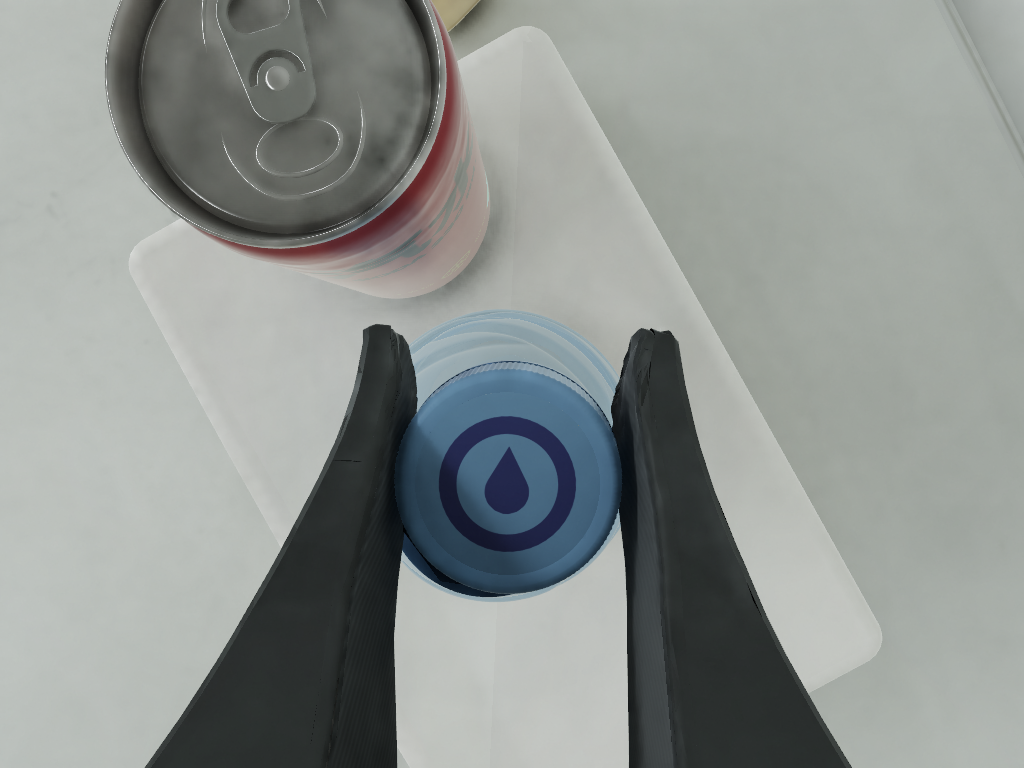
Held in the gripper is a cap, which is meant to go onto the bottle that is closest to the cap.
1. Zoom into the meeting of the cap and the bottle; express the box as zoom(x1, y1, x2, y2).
zoom(240, 270, 660, 690)
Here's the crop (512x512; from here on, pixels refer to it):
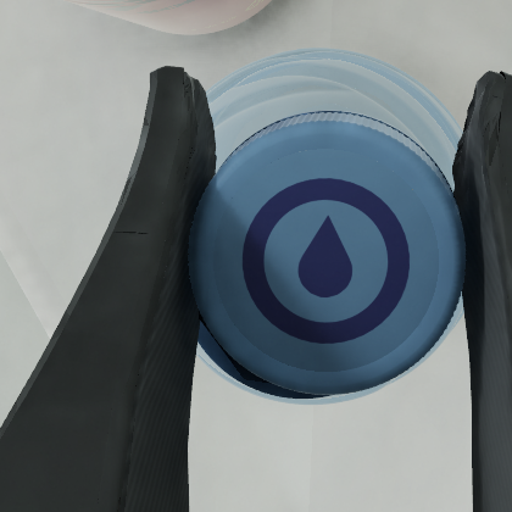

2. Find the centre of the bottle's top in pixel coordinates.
(297, 290)

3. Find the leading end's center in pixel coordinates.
(330, 240)

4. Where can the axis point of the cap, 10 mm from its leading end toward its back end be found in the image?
(327, 255)

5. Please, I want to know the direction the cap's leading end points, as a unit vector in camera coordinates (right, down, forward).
[0.04, -0.09, 1.00]

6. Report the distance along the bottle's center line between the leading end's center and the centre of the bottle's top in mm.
Can't tell exactly when looking along the axis: roughly 0 to 9 mm. A side view would settle it.

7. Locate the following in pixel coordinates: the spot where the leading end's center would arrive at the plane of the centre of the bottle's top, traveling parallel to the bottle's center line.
(330, 236)

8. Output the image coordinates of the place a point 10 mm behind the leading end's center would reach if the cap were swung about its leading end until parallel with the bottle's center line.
(328, 251)

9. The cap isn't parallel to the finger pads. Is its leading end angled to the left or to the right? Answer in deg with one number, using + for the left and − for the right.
0

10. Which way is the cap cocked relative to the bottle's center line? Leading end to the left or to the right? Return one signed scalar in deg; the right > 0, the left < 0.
1

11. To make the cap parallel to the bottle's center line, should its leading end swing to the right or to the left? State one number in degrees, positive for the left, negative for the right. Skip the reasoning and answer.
1

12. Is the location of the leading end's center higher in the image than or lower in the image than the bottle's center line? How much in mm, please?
7 mm higher

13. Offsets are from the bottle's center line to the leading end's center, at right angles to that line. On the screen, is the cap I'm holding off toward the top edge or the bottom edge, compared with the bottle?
top

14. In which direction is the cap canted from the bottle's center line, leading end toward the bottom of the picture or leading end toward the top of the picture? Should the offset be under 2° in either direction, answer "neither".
Up

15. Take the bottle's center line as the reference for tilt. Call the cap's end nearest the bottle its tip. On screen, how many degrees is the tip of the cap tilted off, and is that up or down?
3°, up

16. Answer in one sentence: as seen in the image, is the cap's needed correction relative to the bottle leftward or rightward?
Its needed correction is leftward.

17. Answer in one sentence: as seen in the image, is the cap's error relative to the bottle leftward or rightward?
Its error is rightward.
